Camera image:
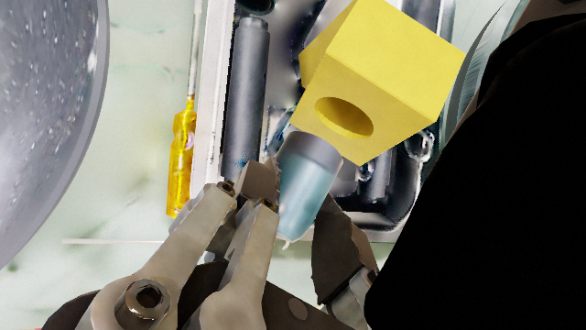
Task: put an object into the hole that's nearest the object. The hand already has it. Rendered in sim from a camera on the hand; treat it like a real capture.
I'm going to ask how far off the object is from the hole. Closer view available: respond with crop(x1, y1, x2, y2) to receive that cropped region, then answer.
crop(230, 20, 470, 260)
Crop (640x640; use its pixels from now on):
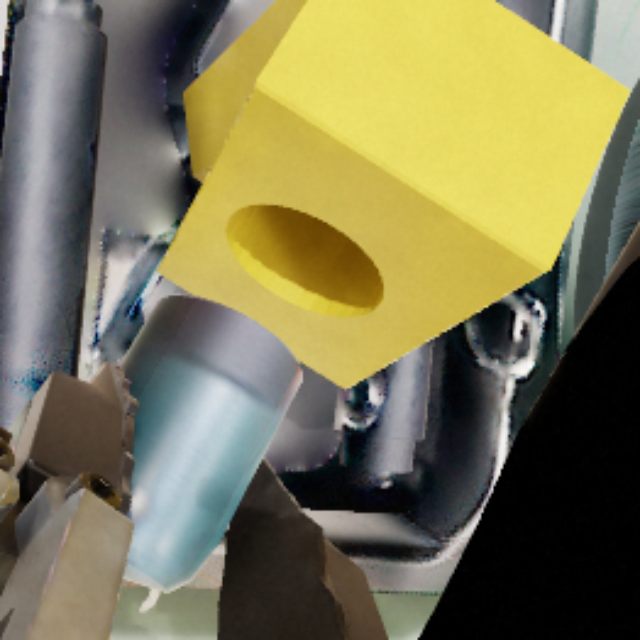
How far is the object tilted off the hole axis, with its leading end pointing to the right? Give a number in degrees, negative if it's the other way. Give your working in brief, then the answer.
Leading end at (228, 342)
30 mm back along its center line: (150, 484)
If it were straight, that would be at (147, 482)
The difference has a component of 2.7 px to the right
At about 5.84 px/mm, that's 2.7 / 5.84 = 0.5 mm
Its rear end leans asin(0.5 / 30) = 1° that way, so its leading end points to the left
=> -1
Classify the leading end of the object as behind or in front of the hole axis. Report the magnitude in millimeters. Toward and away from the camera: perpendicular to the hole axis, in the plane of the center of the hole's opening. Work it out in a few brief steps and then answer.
Leading end at (228, 342), hole at (302, 263)
Gap along the axis ≈ 27.4 mm
Pushed straight in, it lands at (294, 227)
Its miss has a component of 28.2 px toward the viewer
Scale that way ≈ 2.61 px/mm
Offset = 28.2 / 2.61 = 10.8 mm
=> in front, 10.8 mm
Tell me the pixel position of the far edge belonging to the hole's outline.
(281, 297)
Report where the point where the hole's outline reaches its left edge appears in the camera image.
(226, 222)
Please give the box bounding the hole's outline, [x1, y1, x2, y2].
[226, 204, 383, 316]
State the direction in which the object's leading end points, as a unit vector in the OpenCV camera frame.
[0.47, -0.83, 0.29]
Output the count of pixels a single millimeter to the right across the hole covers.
4.9
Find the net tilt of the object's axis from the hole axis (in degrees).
2 deg
